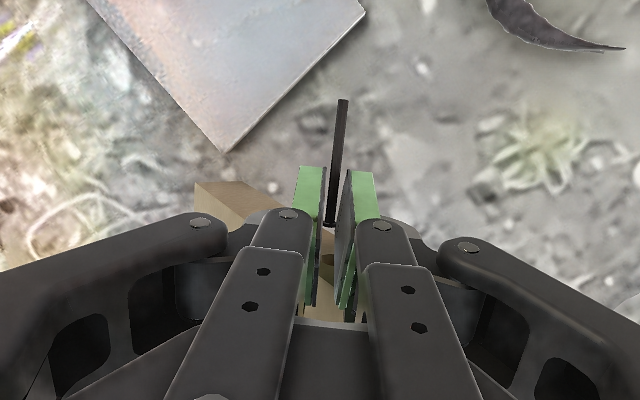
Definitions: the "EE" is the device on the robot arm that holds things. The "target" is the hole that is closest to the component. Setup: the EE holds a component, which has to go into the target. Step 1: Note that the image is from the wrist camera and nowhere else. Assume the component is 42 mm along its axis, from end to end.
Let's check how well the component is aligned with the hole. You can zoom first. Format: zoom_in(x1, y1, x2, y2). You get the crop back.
zoom_in(230, 120, 400, 290)
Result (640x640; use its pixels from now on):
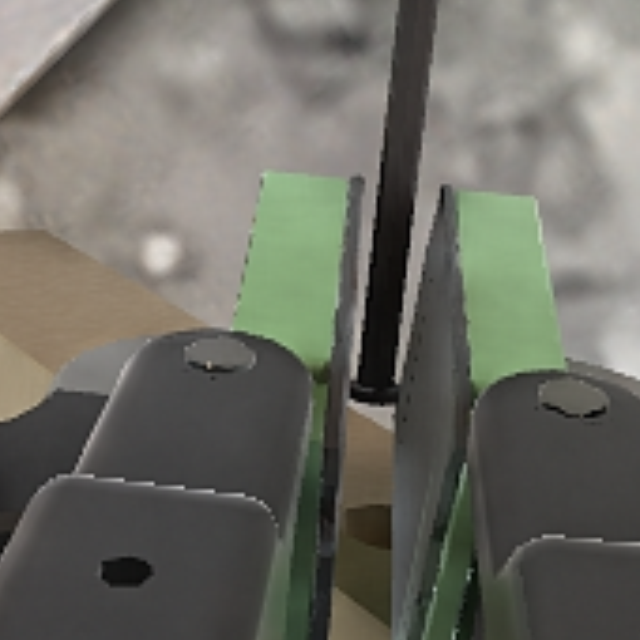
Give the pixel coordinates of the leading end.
[373, 397]
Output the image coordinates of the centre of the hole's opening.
[393, 527]
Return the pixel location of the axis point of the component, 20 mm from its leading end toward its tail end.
[398, 179]
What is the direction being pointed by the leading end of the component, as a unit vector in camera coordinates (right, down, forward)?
[-0.10, 0.97, 0.21]
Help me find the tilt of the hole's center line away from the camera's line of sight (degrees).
67.4
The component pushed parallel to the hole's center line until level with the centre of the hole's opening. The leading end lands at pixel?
[359, 524]
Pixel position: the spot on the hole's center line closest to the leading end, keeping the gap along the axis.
[408, 401]
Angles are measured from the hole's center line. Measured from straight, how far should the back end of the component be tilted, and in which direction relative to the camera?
2.3°, toward the camera
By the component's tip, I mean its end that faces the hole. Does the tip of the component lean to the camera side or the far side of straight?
It leans to the camera side, by 2.3°.
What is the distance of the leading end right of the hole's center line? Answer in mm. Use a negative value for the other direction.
-3
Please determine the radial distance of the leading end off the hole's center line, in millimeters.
3
